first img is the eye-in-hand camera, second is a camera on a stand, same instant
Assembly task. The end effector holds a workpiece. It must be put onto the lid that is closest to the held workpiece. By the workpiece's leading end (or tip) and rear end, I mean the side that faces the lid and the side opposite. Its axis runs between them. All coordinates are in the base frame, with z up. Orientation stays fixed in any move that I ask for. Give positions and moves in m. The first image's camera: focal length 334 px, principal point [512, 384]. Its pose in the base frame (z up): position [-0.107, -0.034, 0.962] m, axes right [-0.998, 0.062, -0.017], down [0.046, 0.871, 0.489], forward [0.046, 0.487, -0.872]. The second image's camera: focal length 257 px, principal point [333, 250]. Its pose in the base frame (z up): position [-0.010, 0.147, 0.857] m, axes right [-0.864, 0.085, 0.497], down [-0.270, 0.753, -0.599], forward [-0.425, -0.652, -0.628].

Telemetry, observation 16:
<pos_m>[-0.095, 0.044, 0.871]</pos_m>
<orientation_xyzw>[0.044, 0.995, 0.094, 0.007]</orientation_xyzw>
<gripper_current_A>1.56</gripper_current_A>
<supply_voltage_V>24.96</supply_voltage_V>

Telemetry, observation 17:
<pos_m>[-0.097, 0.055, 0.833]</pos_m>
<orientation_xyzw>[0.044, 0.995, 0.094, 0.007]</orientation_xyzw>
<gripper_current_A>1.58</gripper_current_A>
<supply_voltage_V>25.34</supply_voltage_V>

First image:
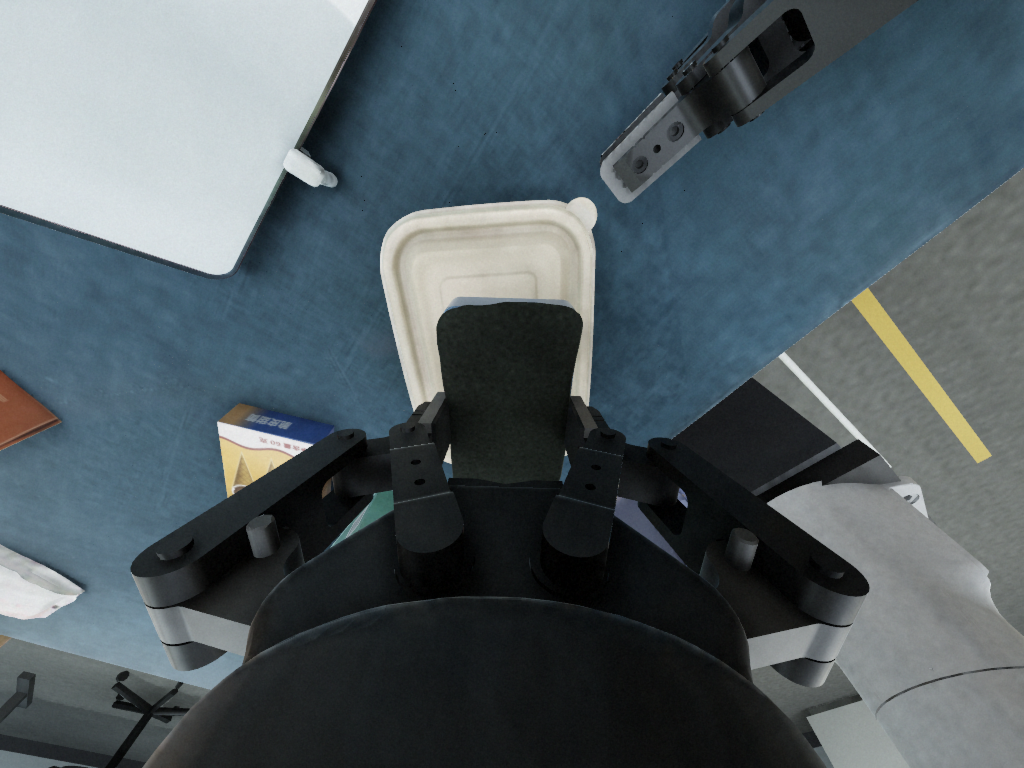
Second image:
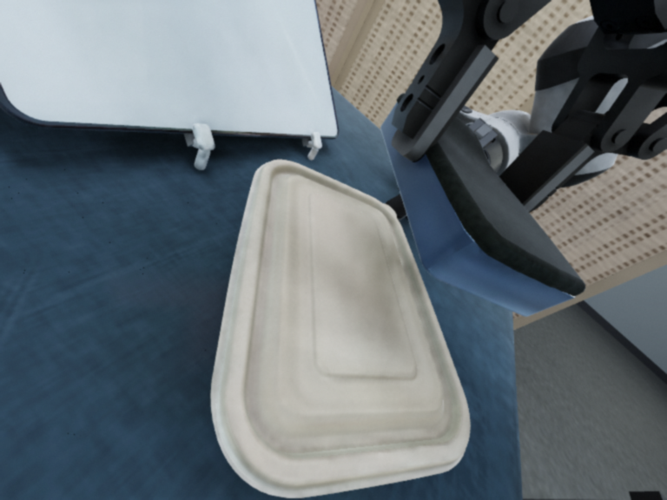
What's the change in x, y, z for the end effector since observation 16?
[-0.002, 0.011, -0.038]

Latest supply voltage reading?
25.34 V
